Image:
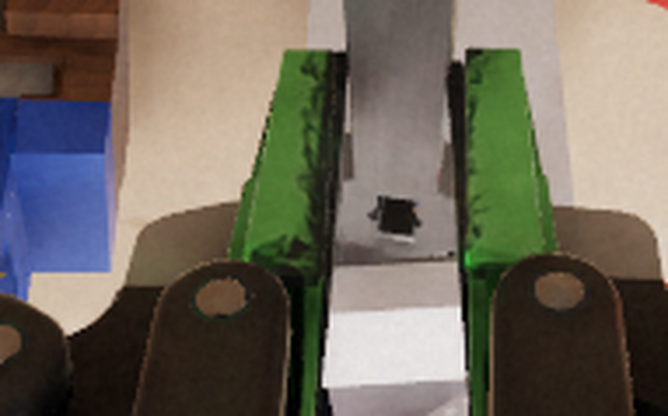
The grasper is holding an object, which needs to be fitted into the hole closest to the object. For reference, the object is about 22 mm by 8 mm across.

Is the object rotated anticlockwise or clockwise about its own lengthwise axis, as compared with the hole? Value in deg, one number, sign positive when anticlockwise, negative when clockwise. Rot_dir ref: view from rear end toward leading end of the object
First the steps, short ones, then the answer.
Across its leading end, its midline runs from [354, 217] to [444, 231]
Matched to the hole, that would run from [353, 226] to [444, 222]
So it's rolled about 12° clockwise
Final answer: -12

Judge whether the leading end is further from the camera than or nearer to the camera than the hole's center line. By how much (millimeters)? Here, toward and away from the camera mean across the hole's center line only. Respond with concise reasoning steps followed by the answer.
Leading end at [399, 224], hole at [393, 235]
Gap along the axis ≈ 34.3 mm
Pushed straight in, it lands at [400, 285]
Its miss has a component of 51.2 px nearer to the camera
Scale that way ≈ 5.4 px/mm
Offset = 51.2 / 5.4 = 9.5 mm
Final answer: Nearer, 9.5 mm

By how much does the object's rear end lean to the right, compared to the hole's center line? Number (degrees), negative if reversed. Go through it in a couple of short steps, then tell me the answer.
Leading end at [399, 224]
50 mm back along its center line: [401, 105]
If it were straight, that would be at [396, 99]
The difference has a component of 4.6 px to the right
At about 7.58 px/mm, that's 4.6 / 7.58 = 0.6 mm
Its rear end leans asin(0.6 / 50) = 1° that way, so its leading end points to the left
Final answer: 1

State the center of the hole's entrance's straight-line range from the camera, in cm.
25.5 cm

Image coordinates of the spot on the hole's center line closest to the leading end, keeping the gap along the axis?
[391, 168]

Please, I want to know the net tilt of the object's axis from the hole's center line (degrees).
1°
